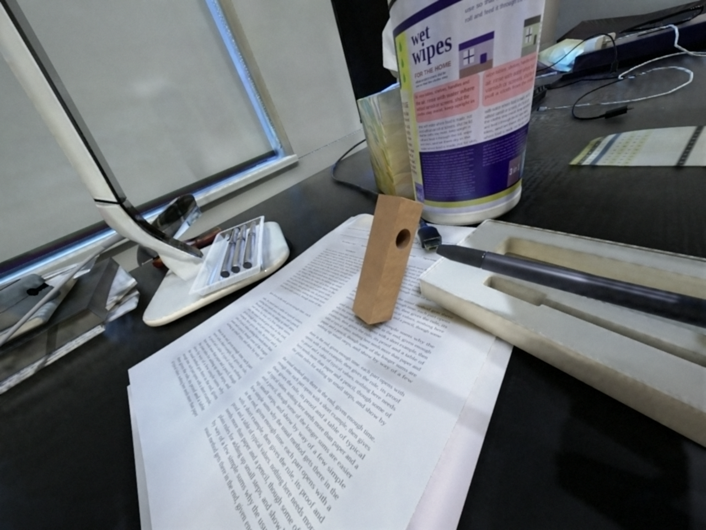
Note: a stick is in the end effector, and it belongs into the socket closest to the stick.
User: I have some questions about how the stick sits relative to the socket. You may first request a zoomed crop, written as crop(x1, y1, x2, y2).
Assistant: crop(350, 150, 520, 320)
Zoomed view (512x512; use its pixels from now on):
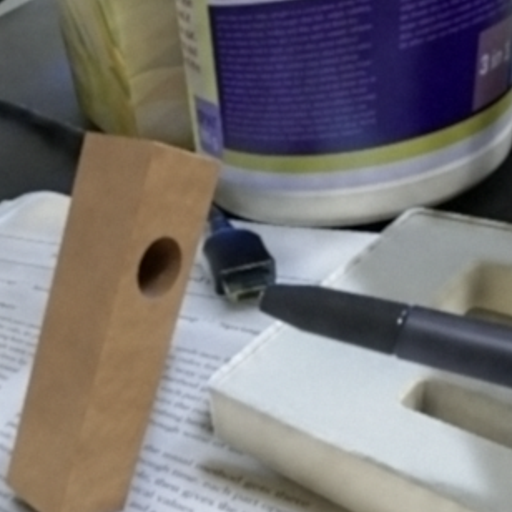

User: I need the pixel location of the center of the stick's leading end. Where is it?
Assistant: [259, 296]

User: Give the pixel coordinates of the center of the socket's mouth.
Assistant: [159, 268]

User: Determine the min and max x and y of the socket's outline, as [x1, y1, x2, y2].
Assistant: [136, 236, 181, 299]

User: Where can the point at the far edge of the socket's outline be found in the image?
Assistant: [179, 274]

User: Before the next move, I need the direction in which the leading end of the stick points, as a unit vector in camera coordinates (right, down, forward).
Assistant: [-0.76, -0.28, 0.58]

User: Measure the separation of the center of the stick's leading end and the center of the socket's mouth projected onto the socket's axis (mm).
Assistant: 29.8 mm

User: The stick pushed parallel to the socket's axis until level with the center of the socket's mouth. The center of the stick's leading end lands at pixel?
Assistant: [129, 255]

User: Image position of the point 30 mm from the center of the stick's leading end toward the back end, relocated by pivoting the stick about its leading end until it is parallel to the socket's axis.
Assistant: [453, 357]

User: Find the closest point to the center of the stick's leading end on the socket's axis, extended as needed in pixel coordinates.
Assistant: [288, 309]

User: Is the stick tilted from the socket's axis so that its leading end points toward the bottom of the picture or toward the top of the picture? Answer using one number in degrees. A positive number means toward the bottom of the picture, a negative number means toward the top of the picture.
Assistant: 4

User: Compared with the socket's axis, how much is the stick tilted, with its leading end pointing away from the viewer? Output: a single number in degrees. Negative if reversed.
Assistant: -13

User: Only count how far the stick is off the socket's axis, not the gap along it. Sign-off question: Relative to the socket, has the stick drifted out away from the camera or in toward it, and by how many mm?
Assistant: In toward the camera, 10.0 mm

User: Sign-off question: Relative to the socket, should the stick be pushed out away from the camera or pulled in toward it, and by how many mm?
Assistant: Out away from the camera, 10.0 mm

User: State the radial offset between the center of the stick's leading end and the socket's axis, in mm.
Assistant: 10.0 mm
